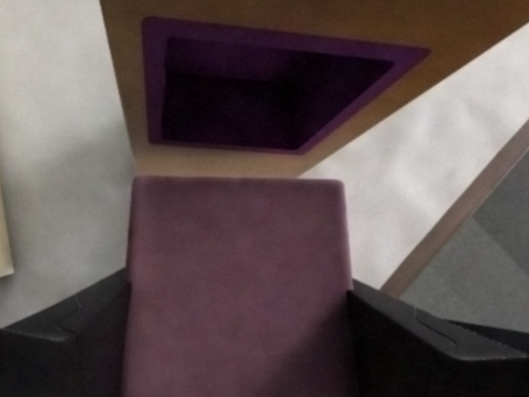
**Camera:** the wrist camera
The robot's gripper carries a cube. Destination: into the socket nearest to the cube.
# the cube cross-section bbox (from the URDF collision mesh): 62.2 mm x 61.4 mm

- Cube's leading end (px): (229, 197)
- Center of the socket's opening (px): (250, 110)
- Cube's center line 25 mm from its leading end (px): (228, 264)
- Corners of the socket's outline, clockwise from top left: (164, 35), (399, 61), (296, 150), (160, 140)
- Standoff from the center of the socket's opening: 28 mm
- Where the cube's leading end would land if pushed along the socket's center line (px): (229, 130)
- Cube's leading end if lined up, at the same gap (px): (251, 186)

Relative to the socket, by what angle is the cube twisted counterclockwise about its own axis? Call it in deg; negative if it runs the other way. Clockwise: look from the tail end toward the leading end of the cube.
8.6

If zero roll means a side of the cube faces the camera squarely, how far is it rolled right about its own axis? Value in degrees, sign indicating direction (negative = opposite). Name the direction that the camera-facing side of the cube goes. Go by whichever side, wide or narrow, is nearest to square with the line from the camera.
4.2

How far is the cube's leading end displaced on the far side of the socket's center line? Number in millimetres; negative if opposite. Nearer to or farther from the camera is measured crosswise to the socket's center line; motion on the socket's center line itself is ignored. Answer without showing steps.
15

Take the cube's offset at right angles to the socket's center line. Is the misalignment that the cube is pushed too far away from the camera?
Yes

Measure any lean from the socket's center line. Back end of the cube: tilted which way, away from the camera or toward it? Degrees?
Away from the camera, 1.8°

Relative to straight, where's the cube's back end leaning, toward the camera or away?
It's leaning away from the camera.
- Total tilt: 1.8°
